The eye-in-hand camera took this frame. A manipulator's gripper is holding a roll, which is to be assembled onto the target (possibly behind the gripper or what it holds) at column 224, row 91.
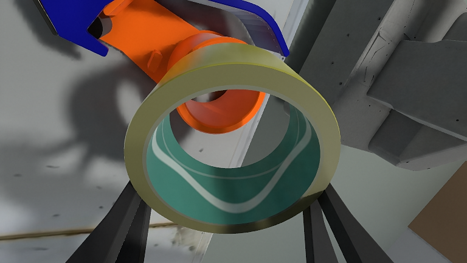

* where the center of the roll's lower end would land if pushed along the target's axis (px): (215, 104)
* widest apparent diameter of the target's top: 100 px
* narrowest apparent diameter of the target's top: 90 px
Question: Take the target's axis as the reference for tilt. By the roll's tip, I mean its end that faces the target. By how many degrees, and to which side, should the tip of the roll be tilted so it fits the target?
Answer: 18° to the left
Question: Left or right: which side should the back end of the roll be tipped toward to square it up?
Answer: Right
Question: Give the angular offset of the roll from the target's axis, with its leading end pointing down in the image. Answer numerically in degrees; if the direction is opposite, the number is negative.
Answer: -1
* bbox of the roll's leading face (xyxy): [154, 42, 304, 177]
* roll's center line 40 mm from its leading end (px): (234, 163)
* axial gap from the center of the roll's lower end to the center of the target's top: 32 mm
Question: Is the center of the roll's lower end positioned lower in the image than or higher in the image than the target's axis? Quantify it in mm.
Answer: lower, 9 mm
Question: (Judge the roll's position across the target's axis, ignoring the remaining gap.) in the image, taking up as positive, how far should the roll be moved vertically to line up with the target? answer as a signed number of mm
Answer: +9 mm
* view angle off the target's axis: 26 degrees
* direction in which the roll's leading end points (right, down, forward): [-0.05, -0.52, 0.85]
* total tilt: 18 degrees
